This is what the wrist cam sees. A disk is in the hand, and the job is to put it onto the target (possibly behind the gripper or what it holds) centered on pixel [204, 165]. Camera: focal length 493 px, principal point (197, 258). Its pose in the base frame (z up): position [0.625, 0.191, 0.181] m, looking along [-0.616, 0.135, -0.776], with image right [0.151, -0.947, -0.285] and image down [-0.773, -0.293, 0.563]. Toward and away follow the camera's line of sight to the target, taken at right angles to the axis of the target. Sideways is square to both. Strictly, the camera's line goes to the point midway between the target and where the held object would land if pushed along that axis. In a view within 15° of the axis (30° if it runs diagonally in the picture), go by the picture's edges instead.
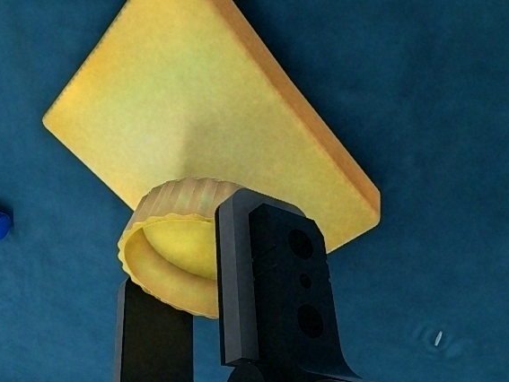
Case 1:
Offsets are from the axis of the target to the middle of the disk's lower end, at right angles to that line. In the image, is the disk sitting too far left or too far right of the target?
Right
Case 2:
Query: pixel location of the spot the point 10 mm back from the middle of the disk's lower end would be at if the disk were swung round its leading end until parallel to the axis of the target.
(206, 253)
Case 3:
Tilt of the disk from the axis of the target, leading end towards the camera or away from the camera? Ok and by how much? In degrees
Towards, 15°
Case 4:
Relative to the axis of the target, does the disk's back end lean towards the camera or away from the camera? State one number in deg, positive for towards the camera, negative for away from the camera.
-15
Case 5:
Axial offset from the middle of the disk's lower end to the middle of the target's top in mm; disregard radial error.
29.9 mm
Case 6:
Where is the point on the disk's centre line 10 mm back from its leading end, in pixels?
(207, 261)
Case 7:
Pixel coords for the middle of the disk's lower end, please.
(215, 232)
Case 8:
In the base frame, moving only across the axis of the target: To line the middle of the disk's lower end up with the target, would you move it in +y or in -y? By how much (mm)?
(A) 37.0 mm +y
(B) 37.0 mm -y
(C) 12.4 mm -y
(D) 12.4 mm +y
D
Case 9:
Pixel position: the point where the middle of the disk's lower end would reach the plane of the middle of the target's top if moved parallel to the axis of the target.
(239, 184)
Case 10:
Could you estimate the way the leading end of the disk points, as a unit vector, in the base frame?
[0.30, 0.09, -0.95]
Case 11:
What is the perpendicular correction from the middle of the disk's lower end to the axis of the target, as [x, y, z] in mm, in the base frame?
[3.4, 12.4, 0.0]
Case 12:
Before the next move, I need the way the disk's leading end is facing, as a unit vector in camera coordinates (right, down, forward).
[0.23, -0.79, 0.56]
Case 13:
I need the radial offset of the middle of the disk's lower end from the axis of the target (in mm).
12.9 mm
